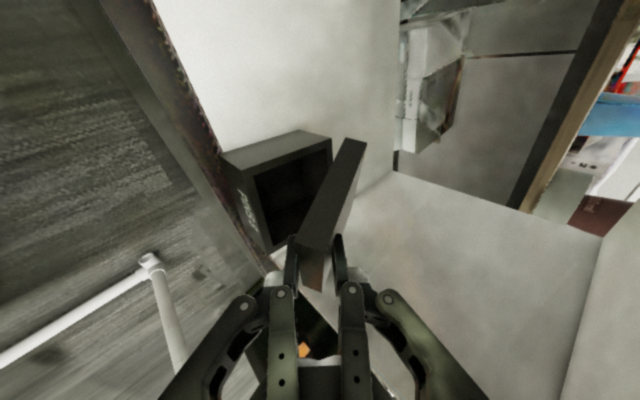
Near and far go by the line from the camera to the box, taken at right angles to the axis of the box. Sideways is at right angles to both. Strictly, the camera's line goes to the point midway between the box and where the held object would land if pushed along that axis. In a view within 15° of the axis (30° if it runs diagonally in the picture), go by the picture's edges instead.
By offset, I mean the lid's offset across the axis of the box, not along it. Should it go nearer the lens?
No
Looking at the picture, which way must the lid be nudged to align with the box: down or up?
Up
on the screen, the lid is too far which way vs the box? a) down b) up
a
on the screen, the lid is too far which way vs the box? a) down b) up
a
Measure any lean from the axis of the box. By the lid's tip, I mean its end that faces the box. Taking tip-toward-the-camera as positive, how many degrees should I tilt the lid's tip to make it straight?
-29 degrees
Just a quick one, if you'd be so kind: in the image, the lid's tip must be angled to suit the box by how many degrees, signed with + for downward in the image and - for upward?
-14°
